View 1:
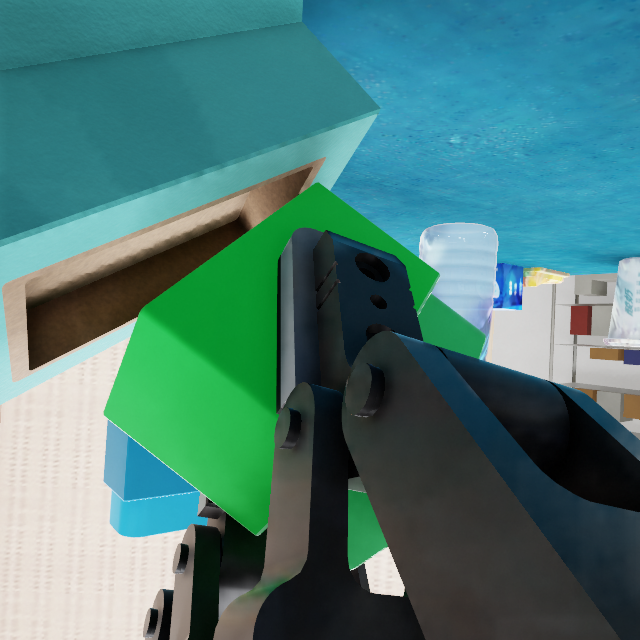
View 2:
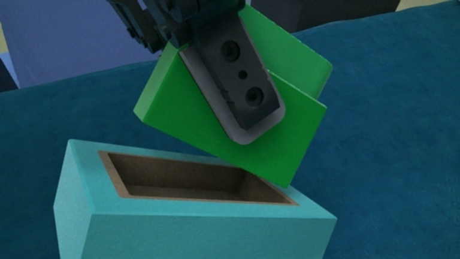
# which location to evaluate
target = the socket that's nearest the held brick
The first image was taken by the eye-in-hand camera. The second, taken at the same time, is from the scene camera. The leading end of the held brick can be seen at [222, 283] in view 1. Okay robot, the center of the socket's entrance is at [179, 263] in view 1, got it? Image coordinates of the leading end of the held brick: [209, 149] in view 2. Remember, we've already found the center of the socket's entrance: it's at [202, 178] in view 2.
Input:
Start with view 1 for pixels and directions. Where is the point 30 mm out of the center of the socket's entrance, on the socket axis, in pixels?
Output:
[266, 372]
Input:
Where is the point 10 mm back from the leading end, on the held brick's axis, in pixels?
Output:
[261, 313]
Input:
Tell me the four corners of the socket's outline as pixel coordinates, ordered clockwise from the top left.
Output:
[24, 281], [314, 165], [265, 252], [29, 371]
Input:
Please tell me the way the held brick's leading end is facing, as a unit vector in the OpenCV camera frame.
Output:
[-0.79, -0.61, 0.04]
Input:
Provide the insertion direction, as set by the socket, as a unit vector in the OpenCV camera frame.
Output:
[-0.63, -0.76, 0.14]
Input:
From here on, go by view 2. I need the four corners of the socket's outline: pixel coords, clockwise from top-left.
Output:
[106, 152], [246, 168], [292, 203], [129, 195]
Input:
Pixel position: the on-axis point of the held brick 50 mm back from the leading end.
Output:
[265, 37]
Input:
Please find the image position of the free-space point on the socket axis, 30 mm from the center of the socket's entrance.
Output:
[225, 104]
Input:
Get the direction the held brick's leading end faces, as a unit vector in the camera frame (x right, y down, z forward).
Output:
[-0.45, 0.89, -0.01]
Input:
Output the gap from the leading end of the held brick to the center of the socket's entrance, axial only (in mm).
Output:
10.4 mm
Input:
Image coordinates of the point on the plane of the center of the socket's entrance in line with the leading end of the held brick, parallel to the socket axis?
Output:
[201, 174]
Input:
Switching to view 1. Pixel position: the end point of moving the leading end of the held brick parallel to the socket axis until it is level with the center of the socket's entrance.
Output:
[192, 246]
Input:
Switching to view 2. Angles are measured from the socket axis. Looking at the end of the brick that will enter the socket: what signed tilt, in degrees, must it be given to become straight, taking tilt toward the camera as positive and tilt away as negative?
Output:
-10°
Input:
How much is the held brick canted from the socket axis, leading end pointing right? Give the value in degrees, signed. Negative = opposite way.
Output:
-10
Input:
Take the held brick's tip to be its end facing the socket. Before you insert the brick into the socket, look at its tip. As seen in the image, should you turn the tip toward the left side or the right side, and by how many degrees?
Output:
The right side, 10 degrees
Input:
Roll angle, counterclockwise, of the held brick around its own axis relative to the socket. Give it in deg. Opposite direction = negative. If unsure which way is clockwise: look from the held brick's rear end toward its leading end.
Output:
-11
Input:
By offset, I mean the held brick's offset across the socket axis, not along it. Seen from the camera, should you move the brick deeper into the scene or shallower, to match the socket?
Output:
Shallower
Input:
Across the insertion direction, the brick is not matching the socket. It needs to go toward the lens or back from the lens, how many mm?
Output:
Toward the lens, 5.3 mm.
